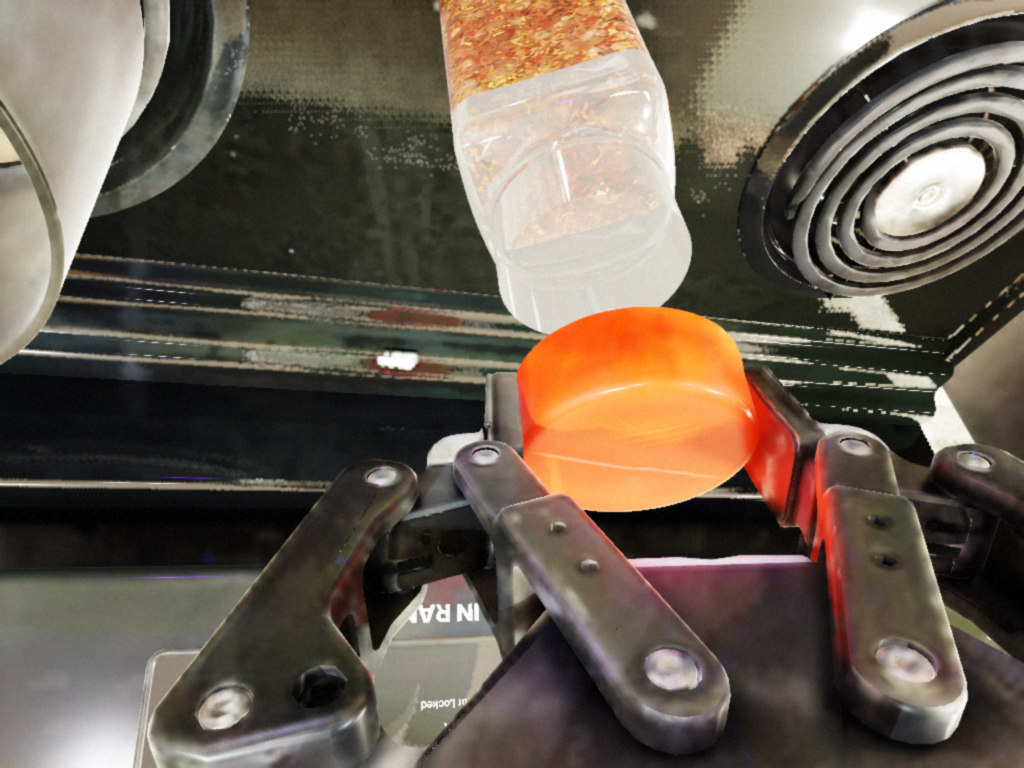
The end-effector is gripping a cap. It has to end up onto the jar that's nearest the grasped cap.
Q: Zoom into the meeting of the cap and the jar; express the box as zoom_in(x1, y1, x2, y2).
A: zoom_in(340, 80, 810, 550)
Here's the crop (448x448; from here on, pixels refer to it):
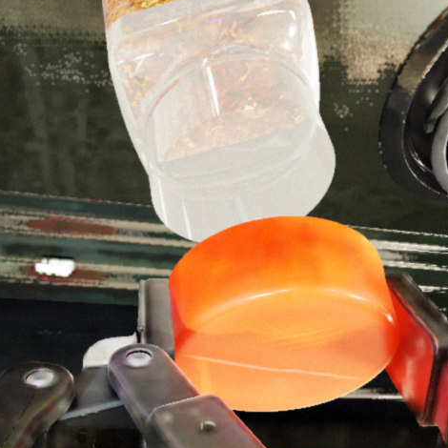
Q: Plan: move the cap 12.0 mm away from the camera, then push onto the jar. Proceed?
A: No. That move goes the wrong way. Tilt the cap's back end 4.3 degrees right and 2.2 degrees away from the camera, pivoting on its leading end. Shift the cap 12.0 mm towards the camera. Then push it straight on.
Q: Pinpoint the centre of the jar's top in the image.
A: (243, 184)
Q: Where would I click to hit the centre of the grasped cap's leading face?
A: (271, 288)
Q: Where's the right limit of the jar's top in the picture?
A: (336, 157)
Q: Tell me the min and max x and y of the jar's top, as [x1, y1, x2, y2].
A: [151, 107, 335, 245]
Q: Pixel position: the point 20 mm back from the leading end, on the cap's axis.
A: (282, 354)
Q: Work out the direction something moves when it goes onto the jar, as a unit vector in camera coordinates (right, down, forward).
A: [-0.11, -0.80, 0.59]
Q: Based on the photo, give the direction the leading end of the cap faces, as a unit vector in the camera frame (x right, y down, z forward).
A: [-0.03, -0.79, 0.61]
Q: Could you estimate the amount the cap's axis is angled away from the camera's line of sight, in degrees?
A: 53.5 degrees
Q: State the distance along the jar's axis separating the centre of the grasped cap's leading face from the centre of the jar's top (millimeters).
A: 27.3 mm
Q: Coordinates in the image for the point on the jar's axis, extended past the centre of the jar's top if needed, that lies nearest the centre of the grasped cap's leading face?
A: (263, 262)
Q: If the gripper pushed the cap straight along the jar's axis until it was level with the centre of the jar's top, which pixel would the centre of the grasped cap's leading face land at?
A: (251, 212)
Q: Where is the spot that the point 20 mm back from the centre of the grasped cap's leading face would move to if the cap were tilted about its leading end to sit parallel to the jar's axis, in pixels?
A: (289, 354)
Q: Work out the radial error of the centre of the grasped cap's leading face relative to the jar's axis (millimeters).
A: 12.0 mm
